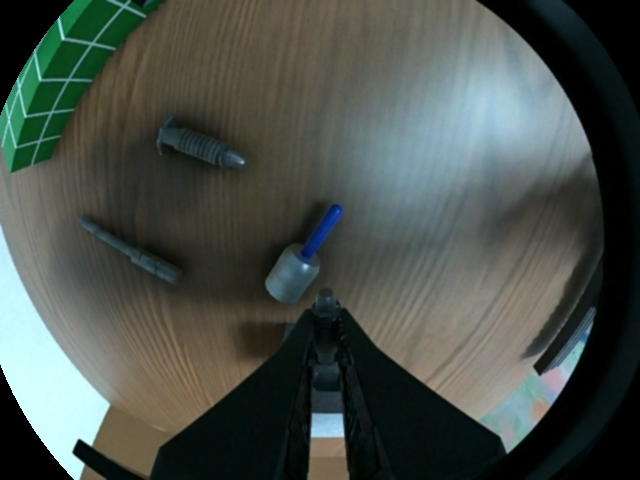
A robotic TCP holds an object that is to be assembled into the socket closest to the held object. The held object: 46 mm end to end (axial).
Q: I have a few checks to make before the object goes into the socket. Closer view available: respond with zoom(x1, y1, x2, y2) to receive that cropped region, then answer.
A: zoom(220, 270, 410, 460)
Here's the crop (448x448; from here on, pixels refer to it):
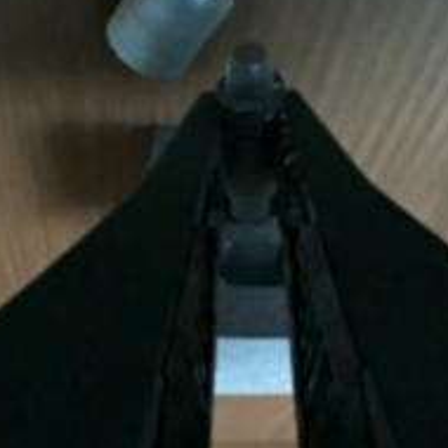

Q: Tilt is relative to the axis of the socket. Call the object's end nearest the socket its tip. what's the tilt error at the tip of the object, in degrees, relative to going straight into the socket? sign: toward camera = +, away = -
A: -9°

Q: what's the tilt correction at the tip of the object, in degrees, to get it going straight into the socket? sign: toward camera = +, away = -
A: +9°

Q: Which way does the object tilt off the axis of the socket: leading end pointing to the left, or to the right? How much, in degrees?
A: 4° right

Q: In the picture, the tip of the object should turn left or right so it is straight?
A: left

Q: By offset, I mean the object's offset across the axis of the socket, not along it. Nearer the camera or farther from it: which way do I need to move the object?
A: Nearer the camera.

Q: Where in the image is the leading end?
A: (249, 203)

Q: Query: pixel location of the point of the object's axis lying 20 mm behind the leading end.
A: (249, 152)

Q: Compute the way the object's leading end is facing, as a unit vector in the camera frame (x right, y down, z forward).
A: [0.02, 0.82, 0.56]

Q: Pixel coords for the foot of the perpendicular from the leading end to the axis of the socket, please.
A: (266, 214)

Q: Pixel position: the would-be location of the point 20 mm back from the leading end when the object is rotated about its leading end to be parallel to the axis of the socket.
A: (259, 139)

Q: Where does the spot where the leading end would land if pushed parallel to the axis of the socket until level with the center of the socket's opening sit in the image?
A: (241, 254)

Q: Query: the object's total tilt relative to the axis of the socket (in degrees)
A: 10
